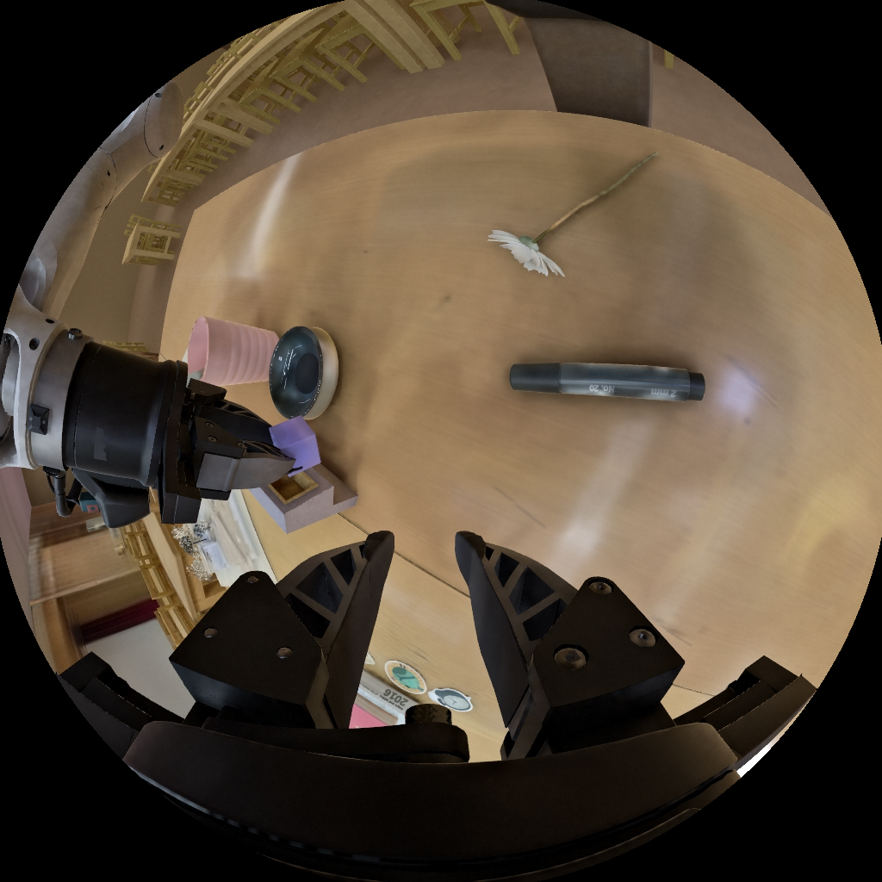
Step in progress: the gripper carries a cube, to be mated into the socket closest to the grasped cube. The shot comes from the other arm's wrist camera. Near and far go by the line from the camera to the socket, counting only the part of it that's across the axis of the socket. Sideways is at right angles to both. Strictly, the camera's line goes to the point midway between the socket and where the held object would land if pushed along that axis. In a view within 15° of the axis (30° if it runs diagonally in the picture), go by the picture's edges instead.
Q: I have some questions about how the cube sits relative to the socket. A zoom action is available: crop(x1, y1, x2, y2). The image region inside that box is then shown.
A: crop(250, 410, 370, 530)
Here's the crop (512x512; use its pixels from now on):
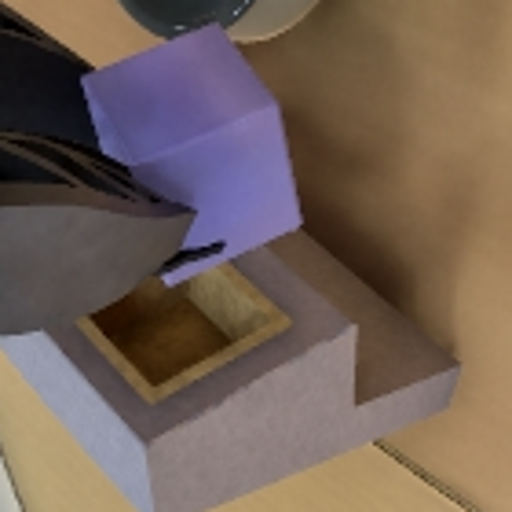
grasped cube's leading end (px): (206, 210)
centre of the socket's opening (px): (169, 308)
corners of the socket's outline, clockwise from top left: (68, 295), (185, 237), (274, 321), (153, 388)
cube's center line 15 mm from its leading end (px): (190, 149)
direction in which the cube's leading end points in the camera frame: [-0.11, 0.76, 0.64]
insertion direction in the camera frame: [-0.26, 0.81, 0.53]
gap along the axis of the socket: 27.6 mm
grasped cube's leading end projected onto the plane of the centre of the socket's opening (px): (210, 318)
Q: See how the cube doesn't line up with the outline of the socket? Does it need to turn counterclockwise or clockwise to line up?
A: counterclockwise
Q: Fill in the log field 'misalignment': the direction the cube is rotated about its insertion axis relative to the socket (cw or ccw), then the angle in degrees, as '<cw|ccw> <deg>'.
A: cw 13
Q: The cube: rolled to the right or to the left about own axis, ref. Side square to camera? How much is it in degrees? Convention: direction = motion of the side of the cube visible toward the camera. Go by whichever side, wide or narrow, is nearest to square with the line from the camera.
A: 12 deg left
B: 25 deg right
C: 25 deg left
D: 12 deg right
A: D
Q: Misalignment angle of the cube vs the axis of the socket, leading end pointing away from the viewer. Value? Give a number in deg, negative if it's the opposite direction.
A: 2
